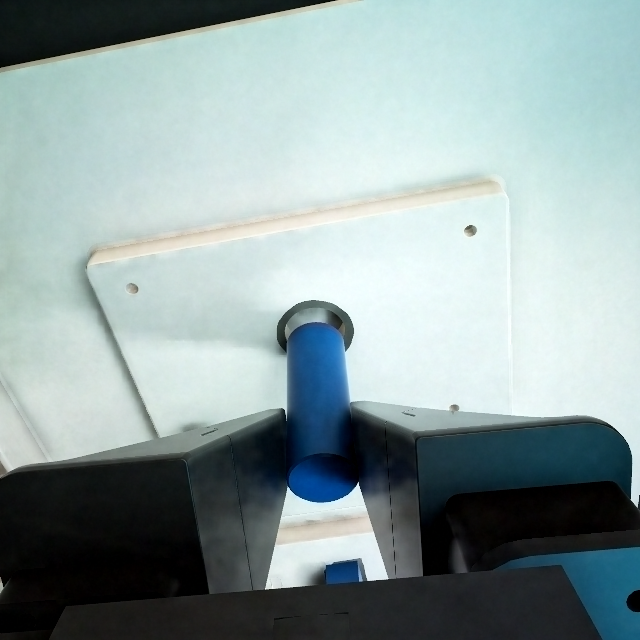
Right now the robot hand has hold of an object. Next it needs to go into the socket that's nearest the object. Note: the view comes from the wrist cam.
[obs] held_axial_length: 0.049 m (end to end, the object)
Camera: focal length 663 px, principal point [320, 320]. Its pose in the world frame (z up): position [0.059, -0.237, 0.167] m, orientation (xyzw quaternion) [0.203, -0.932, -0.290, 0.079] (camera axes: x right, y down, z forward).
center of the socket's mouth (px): [315, 332]
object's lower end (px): [315, 344]
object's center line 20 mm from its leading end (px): [317, 391]
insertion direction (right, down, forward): [-0.03, -0.57, 0.82]
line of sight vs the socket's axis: 36°
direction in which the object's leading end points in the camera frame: [-0.04, -0.58, 0.82]
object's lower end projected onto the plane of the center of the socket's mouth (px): [315, 337]
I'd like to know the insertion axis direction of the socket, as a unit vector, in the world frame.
[0.00, 0.00, -1.00]
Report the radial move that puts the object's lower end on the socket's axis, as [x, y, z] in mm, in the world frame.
[0.7, -1.6, 0.0]
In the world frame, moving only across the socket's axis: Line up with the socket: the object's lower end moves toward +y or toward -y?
-y
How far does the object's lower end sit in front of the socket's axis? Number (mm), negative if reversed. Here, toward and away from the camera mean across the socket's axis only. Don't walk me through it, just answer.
-1.8
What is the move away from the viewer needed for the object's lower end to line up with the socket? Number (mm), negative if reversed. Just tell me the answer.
-1.8
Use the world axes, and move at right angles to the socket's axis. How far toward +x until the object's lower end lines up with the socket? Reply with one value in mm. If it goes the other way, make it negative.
0.7
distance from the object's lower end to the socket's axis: 1.8 mm
